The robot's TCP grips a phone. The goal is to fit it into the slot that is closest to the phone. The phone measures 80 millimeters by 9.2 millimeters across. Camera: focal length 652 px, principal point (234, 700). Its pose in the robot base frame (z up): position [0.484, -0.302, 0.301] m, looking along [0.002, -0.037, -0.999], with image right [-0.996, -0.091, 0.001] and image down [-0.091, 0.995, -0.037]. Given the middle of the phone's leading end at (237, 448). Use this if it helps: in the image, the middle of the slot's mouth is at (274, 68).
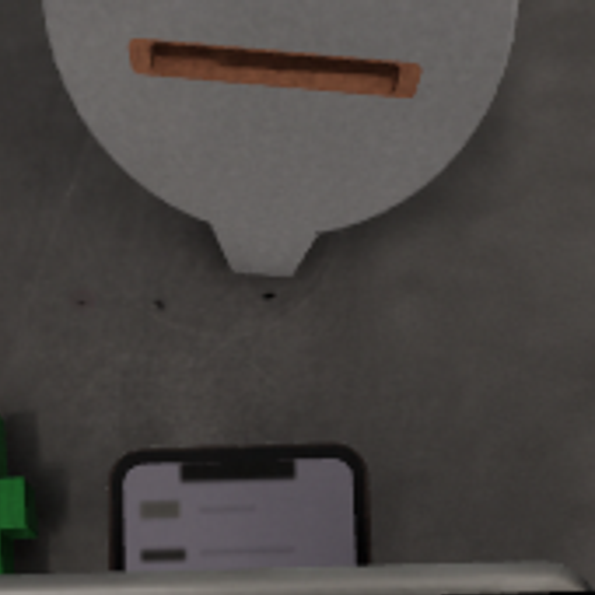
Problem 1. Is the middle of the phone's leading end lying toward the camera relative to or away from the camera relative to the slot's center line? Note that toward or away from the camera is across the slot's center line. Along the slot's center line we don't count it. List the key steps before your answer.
Leading end at (237, 448), slot at (274, 68)
Gap along the axis ≈ 127.4 mm
Pushed straight in, it lands at (273, 54)
Its miss has a component of 14.5 px toward the camera
Scale that way ≈ 3.17 px/mm
Offset = 14.5 / 3.17 = 4.6 mm
=> toward
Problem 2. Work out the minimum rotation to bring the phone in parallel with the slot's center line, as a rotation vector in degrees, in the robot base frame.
[-1, 0, -7]
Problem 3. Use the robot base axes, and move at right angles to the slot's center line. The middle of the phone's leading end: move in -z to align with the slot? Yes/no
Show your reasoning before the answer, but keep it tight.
Move right ≈ 0.6 mm, along [-1.00, 0.00, -0.03]
Move away from the camera ≈ 4.6 mm, along [0.03, 0.00, -1.00]
z: 0.6 × -0.03 + 4.6 × -1.0 = -4.6 mm
=> yes
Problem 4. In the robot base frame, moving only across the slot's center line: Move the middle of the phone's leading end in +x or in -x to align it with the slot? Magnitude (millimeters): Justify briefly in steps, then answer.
Move right ≈ 0.6 mm, along [-1.00, 0.00, -0.03]
Move away from the camera ≈ 4.6 mm, along [0.03, 0.00, -1.00]
x: 0.6 × -1.0 + 4.6 × 0.03 = -0.5 mm
=> -x, 0.5 mm
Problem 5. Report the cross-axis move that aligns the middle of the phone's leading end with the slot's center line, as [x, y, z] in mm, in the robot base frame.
[-0.4, 0.0, -4.6]
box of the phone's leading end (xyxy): [123, 439, 350, 458]
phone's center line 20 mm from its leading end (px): (238, 512)
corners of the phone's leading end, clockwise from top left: (123, 446), (350, 439), (346, 451), (128, 458)
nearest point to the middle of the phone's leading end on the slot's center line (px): (238, 455)
